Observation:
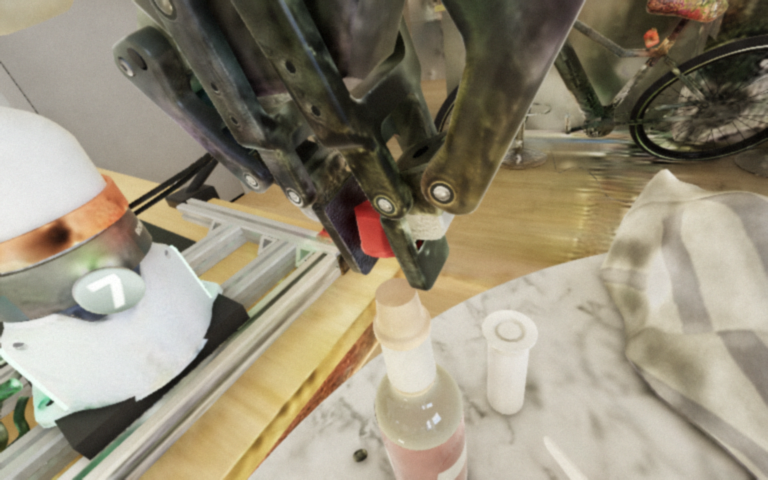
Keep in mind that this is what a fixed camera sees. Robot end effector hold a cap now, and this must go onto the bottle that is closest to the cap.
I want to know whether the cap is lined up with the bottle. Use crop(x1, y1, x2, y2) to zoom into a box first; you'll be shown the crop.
crop(310, 180, 460, 330)
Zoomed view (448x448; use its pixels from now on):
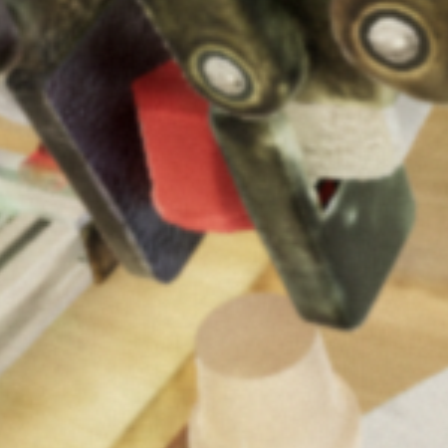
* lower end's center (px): (246, 186)
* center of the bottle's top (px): (255, 333)
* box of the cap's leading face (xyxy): [153, 146, 339, 233]
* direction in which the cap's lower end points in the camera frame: [0.15, 0.89, 0.43]
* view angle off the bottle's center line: 47°
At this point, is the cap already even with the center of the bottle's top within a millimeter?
no
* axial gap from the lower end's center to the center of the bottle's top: 0.0263 m
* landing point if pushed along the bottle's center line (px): (274, 336)
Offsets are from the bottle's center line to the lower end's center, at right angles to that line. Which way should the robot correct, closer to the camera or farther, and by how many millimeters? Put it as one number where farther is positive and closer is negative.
+1.4 mm
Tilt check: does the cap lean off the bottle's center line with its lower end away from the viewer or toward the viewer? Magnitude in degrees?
toward, 9°
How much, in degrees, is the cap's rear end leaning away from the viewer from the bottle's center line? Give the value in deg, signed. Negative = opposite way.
9
